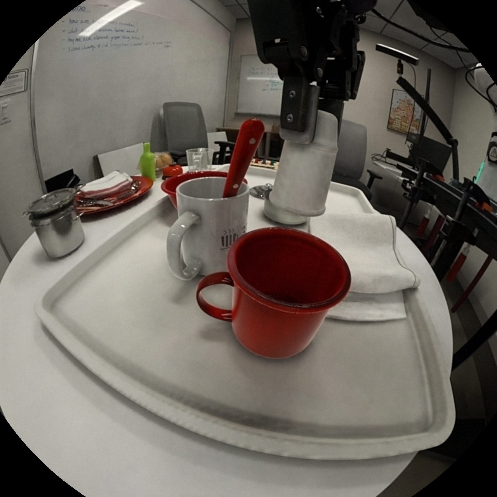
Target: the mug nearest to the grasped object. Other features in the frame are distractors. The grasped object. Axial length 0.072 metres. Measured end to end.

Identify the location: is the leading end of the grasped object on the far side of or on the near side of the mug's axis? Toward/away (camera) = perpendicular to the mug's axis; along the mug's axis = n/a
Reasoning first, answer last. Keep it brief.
Lower end at (297, 202), mug at (292, 258)
Gap along the axis ≈ 29.2 mm
Pushed straight in, it lands at (290, 234)
Its miss has a component of 23.0 px to the far side
Scale that way ≈ 0.68 px/mm
Offset = 23.0 / 0.68 = 33.8 mm
Final answer: far side

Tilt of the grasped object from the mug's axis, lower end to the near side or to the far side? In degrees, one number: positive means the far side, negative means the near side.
2

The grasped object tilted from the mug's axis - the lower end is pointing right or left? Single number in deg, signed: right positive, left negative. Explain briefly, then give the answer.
Lower end at (297, 202)
50 mm back along its center line: (312, 140)
If it were straight, that would be at (308, 139)
The difference has a component of 3.9 px right
At about 1.42 px/mm, that's 3.9 / 1.42 = 2.7 mm
Its top leans asin(2.7 / 50) = 3° that way, so its lower end points left
Final answer: -3
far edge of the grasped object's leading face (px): (299, 193)
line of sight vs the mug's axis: 54°
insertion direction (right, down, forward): [-0.08, 0.81, 0.57]
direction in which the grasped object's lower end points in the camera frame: [-0.12, 0.79, 0.61]
